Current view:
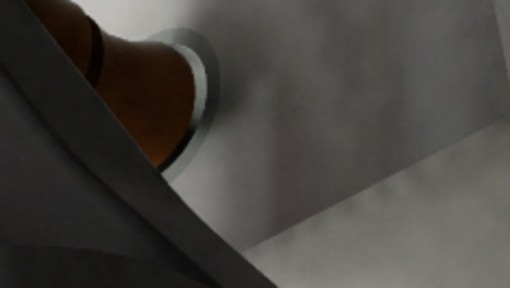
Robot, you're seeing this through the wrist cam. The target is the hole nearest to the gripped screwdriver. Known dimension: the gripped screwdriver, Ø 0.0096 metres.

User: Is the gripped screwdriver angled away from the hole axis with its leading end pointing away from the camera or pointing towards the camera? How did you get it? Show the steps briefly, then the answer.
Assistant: If it were straight, the gripped screwdriver would be seen about 52° from end-on
It's seen about 49° from end-on
Its back end leans 52 - 49 = 3° towards the camera, so its leading end points away from the camera
So: away
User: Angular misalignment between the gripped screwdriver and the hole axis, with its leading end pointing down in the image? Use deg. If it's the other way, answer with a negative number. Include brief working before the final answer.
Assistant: Leading end at [150, 111]
10 mm back along its center line: [48, 66]
If it were straight, that would be at [48, 55]
The difference has a component of 9.3 px down in the image
At about 14.72 px/mm, that's 9.3 / 14.72 = 0.6 mm
Its back end leans asin(0.6 / 10) = 3° that way, so its leading end points up in the image
So: -3
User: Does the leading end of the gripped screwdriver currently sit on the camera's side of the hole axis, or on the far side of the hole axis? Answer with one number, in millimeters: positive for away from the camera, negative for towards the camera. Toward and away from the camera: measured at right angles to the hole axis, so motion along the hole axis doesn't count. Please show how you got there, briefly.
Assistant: Leading end at [150, 111], hole at [151, 113]
Gap along the axis ≈ 4.1 mm
Pushed straight in, it lands at [190, 132]
Its miss has a component of 43.7 px towards the camera
Scale that way ≈ 8.47 px/mm
Offset = 43.7 / 8.47 = 5.2 mm
So: -5.2
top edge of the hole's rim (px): [186, 46]
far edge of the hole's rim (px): [111, 92]
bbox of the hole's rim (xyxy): [98, 44, 206, 184]
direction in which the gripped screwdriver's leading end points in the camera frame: [0.72, 0.34, 0.60]
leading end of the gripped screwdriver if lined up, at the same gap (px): [111, 92]
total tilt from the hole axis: 5 degrees
